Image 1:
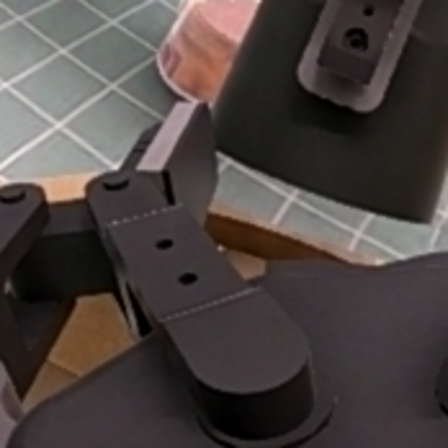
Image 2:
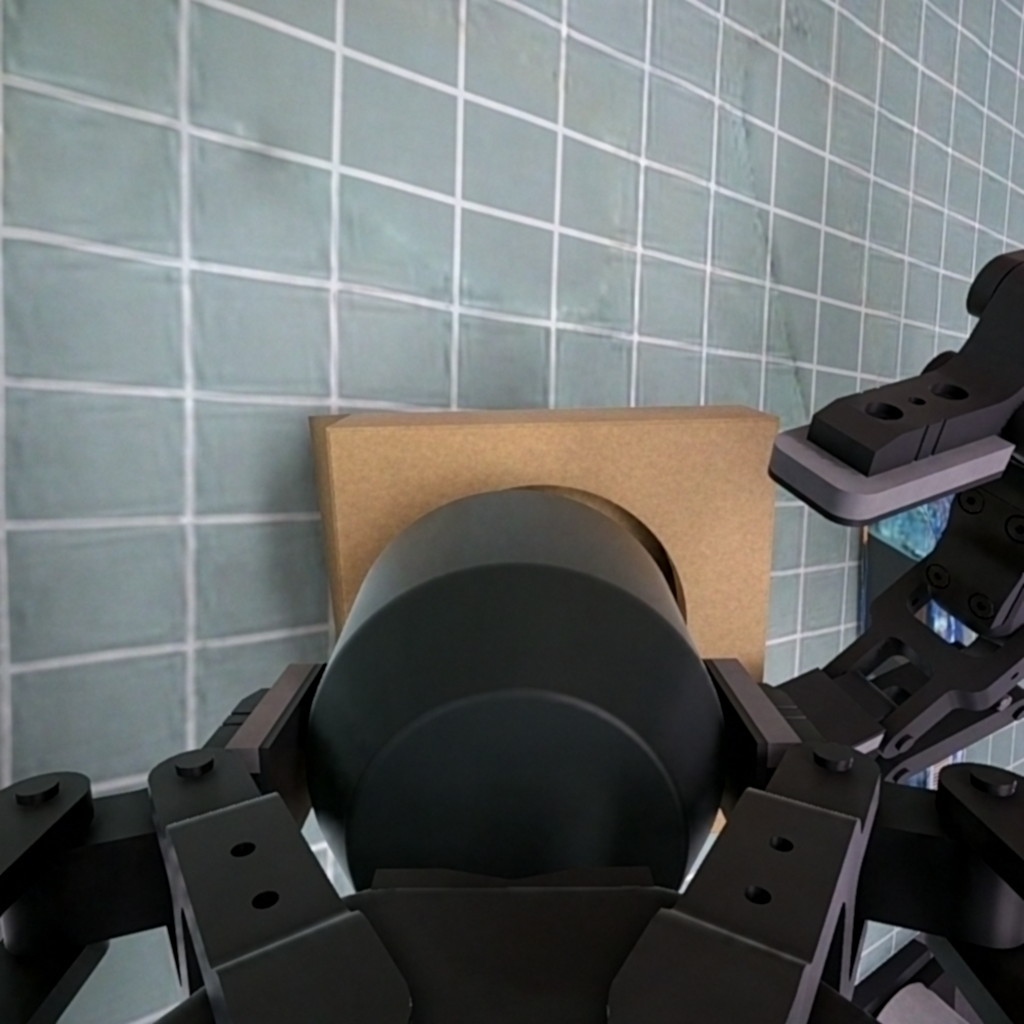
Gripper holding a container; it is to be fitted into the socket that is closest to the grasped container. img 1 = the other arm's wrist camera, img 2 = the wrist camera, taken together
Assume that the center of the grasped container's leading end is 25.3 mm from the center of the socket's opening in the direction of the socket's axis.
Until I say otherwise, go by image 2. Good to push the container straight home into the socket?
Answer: Not yet. Move the container 7 mm to the right and 5 mm away from the viewer. Then push it straight in.
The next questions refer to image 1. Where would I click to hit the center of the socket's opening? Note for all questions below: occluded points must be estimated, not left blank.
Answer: (270, 253)
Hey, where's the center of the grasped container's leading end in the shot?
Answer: (315, 180)
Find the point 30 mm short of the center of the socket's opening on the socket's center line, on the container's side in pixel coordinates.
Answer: (303, 162)
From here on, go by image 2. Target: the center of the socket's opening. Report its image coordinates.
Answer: (540, 627)
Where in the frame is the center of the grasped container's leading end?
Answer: (514, 651)
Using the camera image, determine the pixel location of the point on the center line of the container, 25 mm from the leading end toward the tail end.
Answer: (515, 702)
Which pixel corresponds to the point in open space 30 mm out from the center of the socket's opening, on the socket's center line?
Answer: (545, 679)
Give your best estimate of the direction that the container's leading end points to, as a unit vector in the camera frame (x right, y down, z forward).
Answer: [0.00, -0.22, 0.98]
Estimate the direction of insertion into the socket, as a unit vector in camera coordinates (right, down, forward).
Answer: [0.00, -0.24, 0.97]
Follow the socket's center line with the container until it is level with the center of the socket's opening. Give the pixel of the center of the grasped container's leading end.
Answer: (514, 611)
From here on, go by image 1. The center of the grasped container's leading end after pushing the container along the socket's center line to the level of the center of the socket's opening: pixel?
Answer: (288, 255)
